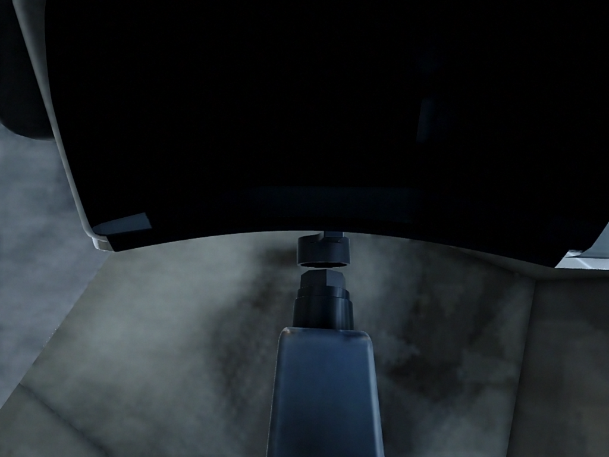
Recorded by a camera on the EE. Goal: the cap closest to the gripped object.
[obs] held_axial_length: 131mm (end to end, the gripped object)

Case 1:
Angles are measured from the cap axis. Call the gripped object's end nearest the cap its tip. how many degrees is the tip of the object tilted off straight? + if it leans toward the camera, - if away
-15°

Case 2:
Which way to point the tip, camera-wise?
Toward the camera.
